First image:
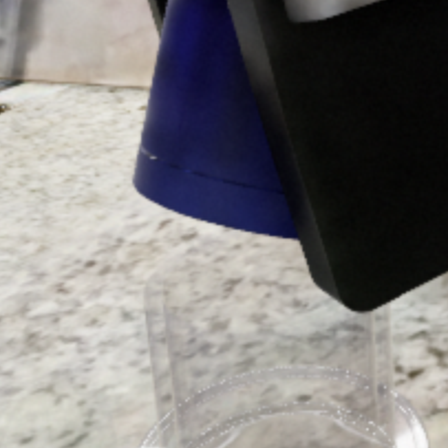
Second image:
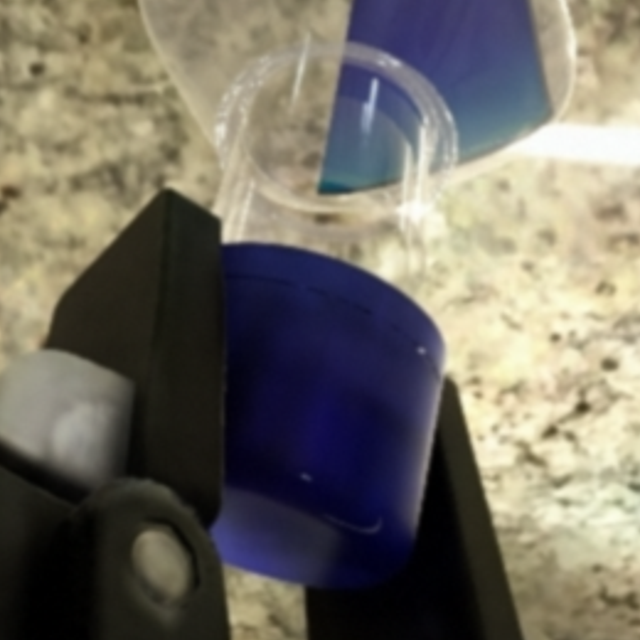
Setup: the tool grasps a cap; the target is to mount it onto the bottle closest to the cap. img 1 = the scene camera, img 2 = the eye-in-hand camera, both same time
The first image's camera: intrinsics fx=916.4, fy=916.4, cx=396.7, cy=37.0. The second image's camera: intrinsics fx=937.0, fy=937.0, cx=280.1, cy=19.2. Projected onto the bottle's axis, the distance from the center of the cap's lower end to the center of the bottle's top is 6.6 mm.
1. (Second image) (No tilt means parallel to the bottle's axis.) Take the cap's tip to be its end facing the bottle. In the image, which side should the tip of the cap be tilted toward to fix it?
Left
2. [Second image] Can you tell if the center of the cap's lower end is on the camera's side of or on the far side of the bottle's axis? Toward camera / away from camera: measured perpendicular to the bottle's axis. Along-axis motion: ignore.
far side
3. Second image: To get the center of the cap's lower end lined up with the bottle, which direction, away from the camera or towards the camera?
towards
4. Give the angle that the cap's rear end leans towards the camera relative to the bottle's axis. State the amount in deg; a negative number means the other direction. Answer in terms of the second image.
-17
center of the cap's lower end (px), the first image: [282, 203]
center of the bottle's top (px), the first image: [268, 276]
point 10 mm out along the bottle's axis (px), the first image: [261, 186]
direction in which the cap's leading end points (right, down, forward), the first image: [-0.18, 0.98, 0.00]
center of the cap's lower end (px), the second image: [304, 322]
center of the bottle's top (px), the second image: [314, 255]
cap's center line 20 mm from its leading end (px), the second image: [252, 512]
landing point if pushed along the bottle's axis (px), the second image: [312, 279]
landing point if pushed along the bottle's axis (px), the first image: [286, 261]
